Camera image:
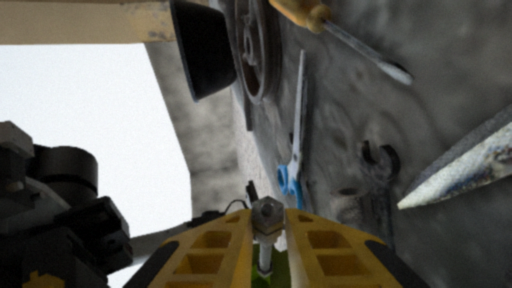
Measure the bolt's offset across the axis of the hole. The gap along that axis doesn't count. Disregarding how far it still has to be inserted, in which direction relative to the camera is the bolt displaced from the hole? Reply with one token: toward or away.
away

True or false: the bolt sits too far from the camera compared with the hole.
True

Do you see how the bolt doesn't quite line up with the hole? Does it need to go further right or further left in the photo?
It needs to go further left.

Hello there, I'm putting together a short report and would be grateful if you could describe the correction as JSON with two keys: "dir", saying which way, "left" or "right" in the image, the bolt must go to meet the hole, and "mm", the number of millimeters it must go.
{"dir": "left", "mm": 3.3}
